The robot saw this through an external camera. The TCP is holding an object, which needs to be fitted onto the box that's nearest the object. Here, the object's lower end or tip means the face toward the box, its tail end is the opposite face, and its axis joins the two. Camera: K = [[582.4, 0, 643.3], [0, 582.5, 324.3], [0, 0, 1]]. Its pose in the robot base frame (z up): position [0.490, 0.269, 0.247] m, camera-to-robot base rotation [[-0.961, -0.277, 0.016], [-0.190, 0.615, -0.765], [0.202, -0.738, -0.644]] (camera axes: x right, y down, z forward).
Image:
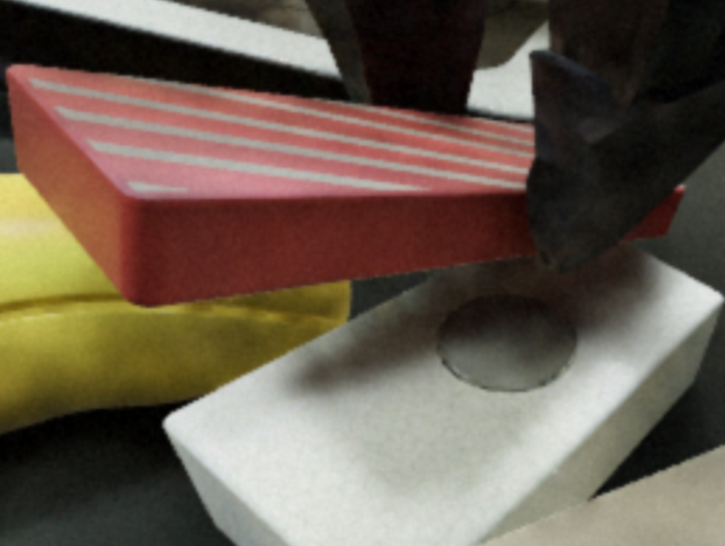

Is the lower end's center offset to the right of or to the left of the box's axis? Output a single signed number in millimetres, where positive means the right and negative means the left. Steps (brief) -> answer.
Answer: Lower end at [450, 214], box at [509, 337]
Gap along the axis ≈ 12.5 mm
Pushed straight on, it lands at [451, 287]
Its miss has a component of 59.2 px to the left
Scale that way ≈ 7.33 px/mm
Offset = 59.2 / 7.33 = 8.1 mm
Final answer: -8.1

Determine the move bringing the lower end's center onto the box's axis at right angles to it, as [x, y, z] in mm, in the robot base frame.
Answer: [-11.3, 6.5, 0.0]

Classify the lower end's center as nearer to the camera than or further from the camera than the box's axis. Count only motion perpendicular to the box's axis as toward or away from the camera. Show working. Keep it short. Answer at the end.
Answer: Lower end at [450, 214], box at [509, 337]
Gap along the axis ≈ 12.5 mm
Pushed straight on, it lands at [451, 287]
Its miss has a component of 47.7 px further from the camera
Scale that way ≈ 4.64 px/mm
Offset = 47.7 / 4.64 = 10.3 mm
Final answer: Further

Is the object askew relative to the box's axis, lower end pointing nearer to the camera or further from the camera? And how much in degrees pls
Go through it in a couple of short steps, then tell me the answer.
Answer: If it were straight, the object would be seen about 58° from end-on
It's seen about 68° from end-on
Its tail end leans 68 - 58 = 10° further from the camera, so its lower end points nearer to the camera
Final answer: 10 deg nearer

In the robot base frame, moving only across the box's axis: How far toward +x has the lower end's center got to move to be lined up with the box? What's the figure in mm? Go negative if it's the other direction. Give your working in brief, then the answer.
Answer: Move to the right ≈ 8.1 mm, along [-0.93, -0.37, 0.00]
Move further from the camera ≈ -10.3 mm, along [0.37, -0.93, 0.00]
x: 8.1 × -0.93 + -10.3 × 0.37 = -11.3 mm
Final answer: -11.3

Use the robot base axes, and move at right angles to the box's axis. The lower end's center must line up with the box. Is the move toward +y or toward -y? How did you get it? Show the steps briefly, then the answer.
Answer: Move to the right ≈ 8.1 mm, along [-0.93, -0.37, 0.00]
Move further from the camera ≈ -10.3 mm, along [0.37, -0.93, 0.00]
y: 8.1 × -0.37 + -10.3 × -0.93 = 6.6 mm
Final answer: +y

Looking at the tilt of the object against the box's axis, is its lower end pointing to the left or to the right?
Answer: Left

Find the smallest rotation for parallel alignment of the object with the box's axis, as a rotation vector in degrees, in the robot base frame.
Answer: [-14, 7, 0]
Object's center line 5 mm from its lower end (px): [458, 178]
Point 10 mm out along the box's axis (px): [513, 279]
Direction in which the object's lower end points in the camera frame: [-0.36, 0.83, 0.44]
